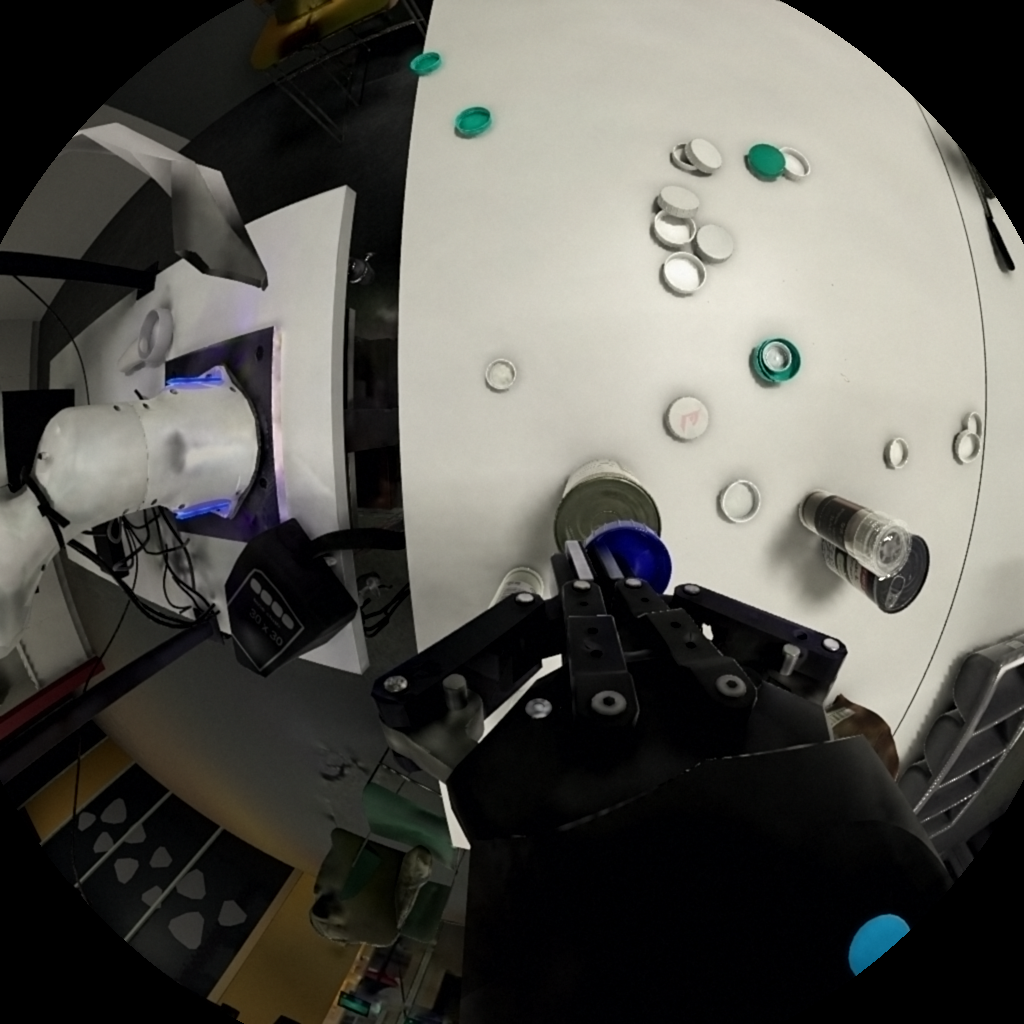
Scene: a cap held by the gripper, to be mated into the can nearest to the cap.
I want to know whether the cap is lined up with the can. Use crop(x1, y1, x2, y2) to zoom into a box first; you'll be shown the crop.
crop(450, 380, 750, 680)
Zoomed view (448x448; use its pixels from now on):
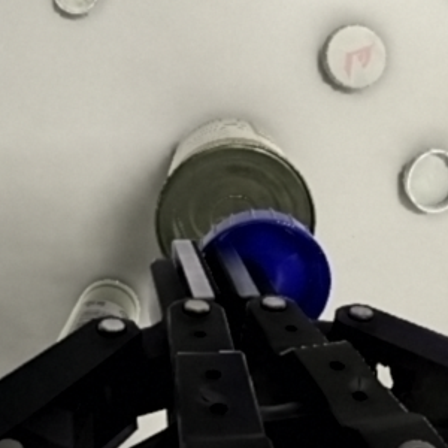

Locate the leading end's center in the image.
(257, 270)

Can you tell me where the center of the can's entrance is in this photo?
(235, 223)

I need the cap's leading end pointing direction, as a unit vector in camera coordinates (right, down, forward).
[0.18, -0.29, 0.94]

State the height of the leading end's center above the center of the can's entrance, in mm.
98 mm

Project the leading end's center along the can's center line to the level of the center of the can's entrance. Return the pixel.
(241, 192)

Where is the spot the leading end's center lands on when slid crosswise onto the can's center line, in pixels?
(247, 315)

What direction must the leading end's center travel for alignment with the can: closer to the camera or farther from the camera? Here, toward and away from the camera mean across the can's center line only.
Farther

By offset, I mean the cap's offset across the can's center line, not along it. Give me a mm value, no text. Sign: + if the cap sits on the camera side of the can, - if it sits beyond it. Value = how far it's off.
14

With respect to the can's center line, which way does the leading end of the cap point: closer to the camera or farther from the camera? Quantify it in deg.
Closer, 3 degrees
